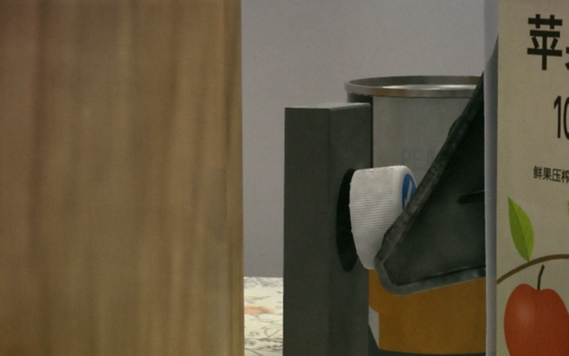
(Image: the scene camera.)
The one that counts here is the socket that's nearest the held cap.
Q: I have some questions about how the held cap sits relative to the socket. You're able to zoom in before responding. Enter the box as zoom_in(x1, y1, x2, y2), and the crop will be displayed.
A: zoom_in(270, 150, 460, 340)
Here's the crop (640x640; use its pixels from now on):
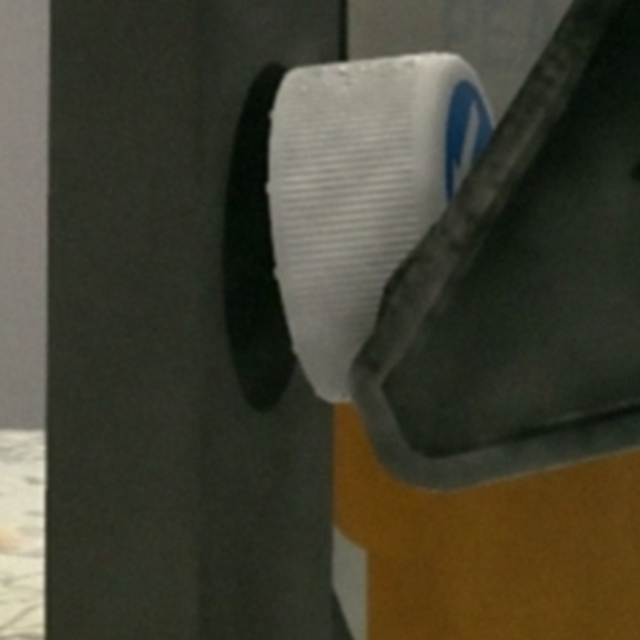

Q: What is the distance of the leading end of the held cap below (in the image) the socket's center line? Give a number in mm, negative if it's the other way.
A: 0

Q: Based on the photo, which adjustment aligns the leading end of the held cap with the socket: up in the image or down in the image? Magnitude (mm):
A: 0 mm

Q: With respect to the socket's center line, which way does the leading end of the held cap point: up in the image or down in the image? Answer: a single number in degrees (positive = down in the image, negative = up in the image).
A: 8

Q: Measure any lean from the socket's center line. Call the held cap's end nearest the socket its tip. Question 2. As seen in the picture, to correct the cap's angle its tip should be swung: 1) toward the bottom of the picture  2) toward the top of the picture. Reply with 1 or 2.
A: 2

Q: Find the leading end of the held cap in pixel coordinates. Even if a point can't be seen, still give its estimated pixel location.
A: x=311, y=235

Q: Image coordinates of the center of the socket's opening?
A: x=269, y=237

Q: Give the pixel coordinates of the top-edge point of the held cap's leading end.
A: x=294, y=68

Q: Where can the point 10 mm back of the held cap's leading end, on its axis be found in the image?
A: x=419, y=223

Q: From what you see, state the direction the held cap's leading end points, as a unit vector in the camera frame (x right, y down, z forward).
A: [-0.95, 0.11, 0.28]

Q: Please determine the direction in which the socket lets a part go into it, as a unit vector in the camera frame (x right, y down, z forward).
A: [-0.96, -0.03, 0.29]

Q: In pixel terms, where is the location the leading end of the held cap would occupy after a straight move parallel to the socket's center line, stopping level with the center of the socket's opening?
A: x=268, y=233

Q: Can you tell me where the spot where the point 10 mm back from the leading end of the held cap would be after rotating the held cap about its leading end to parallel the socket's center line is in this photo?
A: x=420, y=239

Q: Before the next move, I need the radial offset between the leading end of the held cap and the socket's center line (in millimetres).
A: 0 mm
